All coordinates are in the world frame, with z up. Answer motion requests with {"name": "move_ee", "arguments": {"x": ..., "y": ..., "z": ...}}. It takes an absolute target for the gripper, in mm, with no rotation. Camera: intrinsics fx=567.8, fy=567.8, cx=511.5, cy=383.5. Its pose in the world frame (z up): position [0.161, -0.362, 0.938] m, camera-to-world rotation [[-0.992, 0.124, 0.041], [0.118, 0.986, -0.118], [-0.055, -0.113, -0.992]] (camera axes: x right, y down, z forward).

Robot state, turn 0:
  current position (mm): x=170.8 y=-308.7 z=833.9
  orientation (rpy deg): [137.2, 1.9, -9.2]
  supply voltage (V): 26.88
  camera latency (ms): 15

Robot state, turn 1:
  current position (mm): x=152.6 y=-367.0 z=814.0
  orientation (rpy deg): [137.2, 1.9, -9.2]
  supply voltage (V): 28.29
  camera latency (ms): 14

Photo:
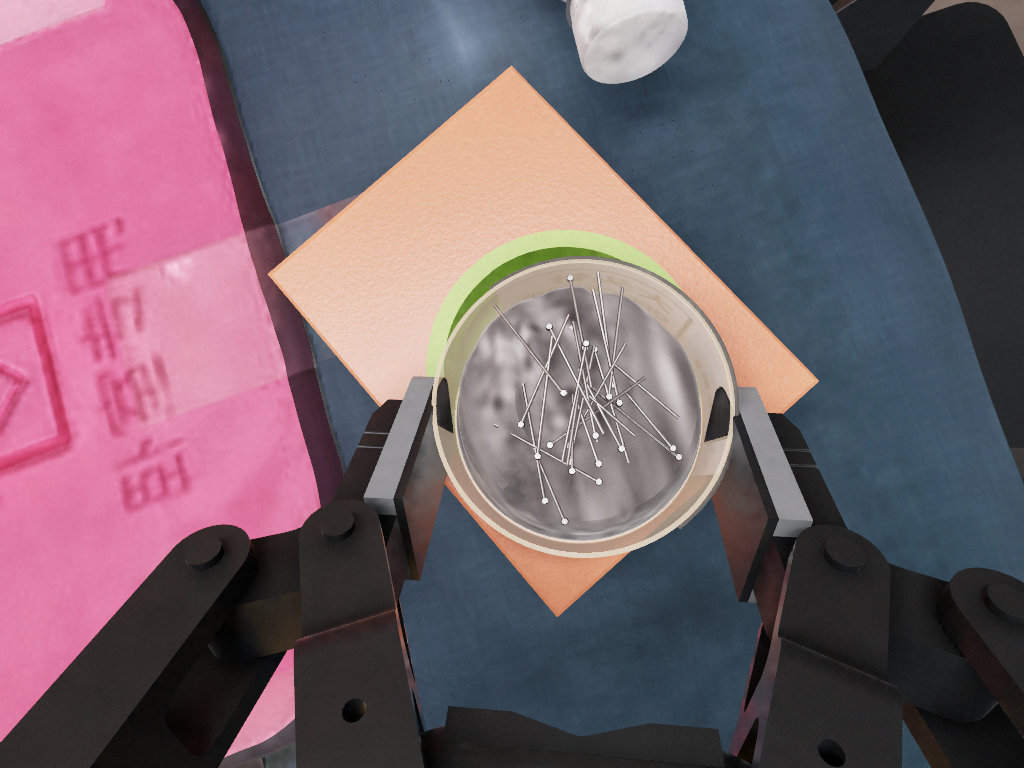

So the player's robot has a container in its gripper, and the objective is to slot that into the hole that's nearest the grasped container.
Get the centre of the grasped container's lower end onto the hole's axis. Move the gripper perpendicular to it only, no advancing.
{"name": "move_ee", "arguments": {"x": 153.4, "y": -380.9, "z": 814.0}}
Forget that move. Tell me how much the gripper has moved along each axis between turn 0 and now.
x=-18.2 y=-58.3 z=-19.9
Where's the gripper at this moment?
x=152.6 y=-367.0 z=814.0
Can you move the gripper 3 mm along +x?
{"name": "move_ee", "arguments": {"x": 155.6, "y": -367.0, "z": 814.0}}
